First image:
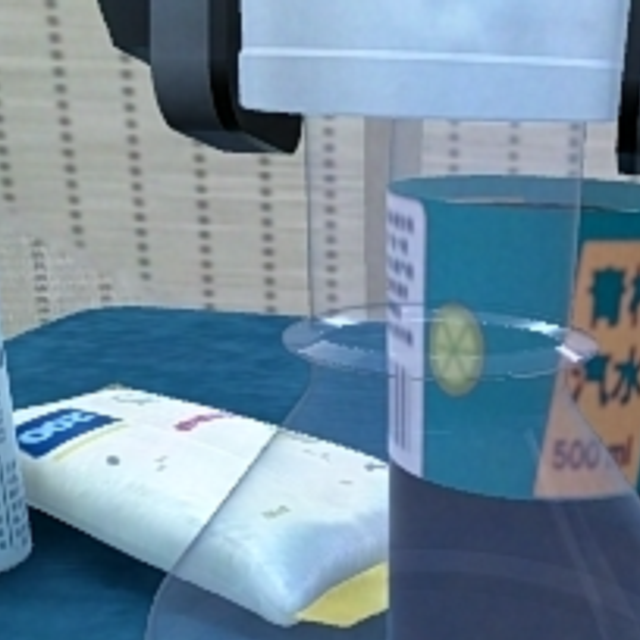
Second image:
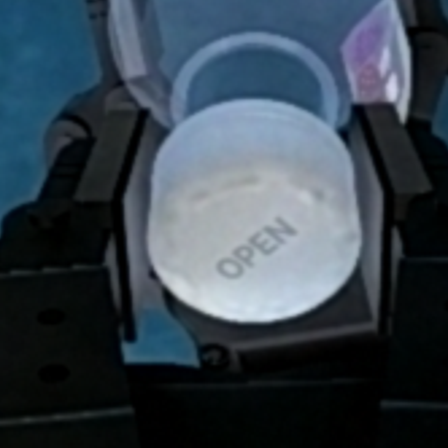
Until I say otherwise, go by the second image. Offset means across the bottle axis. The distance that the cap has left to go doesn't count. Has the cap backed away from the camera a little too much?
Yes

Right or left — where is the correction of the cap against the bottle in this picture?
Right
